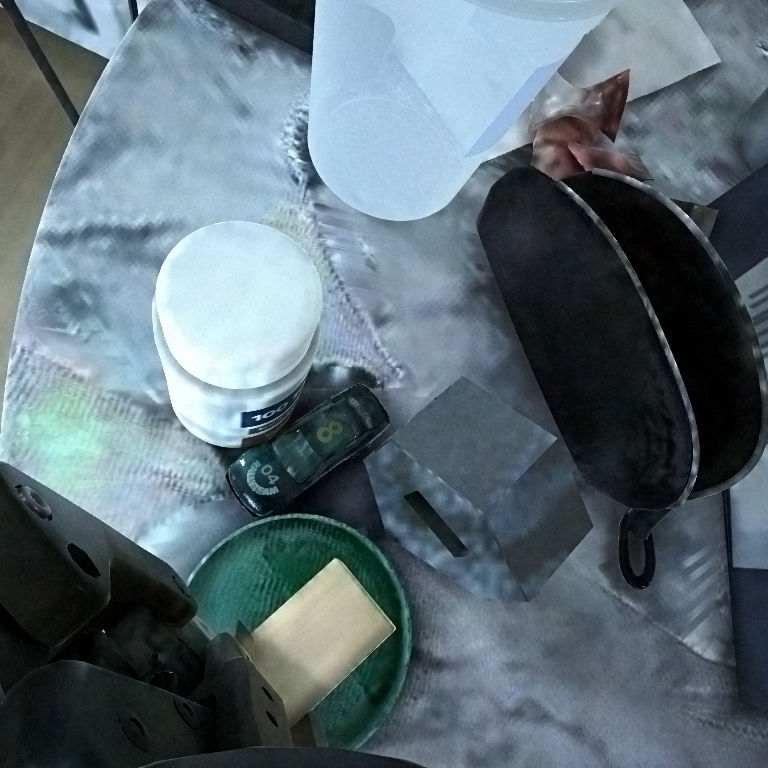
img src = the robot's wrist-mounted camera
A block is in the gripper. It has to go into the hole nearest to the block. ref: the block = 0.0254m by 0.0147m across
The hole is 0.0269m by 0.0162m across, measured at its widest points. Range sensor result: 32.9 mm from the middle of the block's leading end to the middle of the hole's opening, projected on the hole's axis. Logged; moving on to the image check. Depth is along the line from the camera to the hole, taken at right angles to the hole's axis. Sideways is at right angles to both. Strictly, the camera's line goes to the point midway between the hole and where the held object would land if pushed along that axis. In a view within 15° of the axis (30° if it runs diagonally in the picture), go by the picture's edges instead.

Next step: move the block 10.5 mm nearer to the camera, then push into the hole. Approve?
No. That move goes the wrong way. Swing the block's rear end 11° nearer to the camera, pivoting on its leading end. Twist it 15° clockwise, as seen from its rear end. Shift the block 10.5 mm further from the camera. Then slide it straight in.

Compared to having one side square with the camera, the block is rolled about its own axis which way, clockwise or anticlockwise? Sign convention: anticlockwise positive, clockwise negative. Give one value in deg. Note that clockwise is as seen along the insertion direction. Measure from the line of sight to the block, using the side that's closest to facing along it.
5

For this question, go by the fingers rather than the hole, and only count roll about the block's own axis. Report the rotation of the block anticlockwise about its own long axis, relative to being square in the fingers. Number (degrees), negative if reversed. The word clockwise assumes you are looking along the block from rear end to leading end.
19

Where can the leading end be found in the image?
[366, 593]

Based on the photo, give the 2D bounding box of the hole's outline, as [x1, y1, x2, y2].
[403, 490, 473, 557]

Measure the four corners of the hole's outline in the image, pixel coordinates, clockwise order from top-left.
[403, 496], [417, 490], [473, 556], [454, 557]

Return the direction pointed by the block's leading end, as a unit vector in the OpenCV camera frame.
[0.75, -0.63, 0.20]

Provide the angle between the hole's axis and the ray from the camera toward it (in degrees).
72°

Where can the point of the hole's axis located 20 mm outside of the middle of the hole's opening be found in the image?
[393, 567]

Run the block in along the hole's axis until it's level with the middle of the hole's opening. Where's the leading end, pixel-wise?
[443, 517]
